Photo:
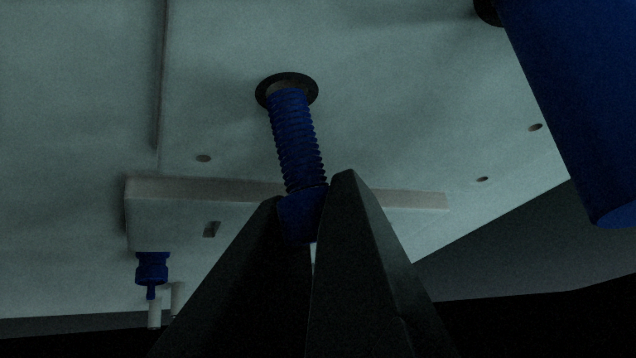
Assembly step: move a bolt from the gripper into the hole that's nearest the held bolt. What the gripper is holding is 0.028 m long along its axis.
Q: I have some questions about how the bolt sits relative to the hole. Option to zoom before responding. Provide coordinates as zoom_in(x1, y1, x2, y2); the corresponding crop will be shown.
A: zoom_in(140, 0, 410, 270)
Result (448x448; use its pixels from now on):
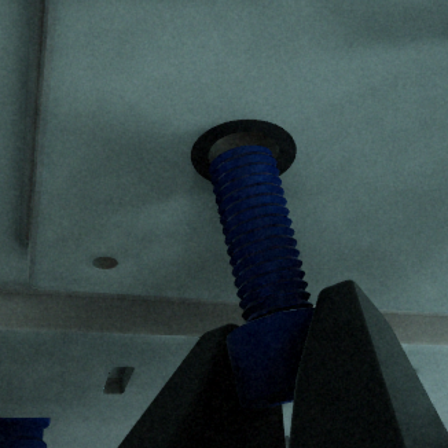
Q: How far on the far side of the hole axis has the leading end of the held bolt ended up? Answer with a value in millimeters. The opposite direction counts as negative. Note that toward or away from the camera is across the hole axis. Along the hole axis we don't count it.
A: -2.3
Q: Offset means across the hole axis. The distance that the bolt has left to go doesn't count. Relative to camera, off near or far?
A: Near
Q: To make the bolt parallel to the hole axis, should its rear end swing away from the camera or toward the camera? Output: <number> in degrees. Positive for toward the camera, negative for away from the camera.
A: 12
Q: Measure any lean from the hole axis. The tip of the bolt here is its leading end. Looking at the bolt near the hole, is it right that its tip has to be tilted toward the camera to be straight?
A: No
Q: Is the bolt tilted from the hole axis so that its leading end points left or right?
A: Left
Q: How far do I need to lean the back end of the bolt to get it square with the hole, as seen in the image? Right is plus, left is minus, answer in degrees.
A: -7°
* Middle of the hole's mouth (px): (244, 155)
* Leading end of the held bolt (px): (241, 162)
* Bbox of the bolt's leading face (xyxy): [208, 145, 274, 178]
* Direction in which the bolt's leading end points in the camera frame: [-0.24, -0.94, 0.25]
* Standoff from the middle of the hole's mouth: 2.8 mm
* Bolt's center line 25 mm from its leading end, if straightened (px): (263, 357)
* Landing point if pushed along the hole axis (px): (239, 143)
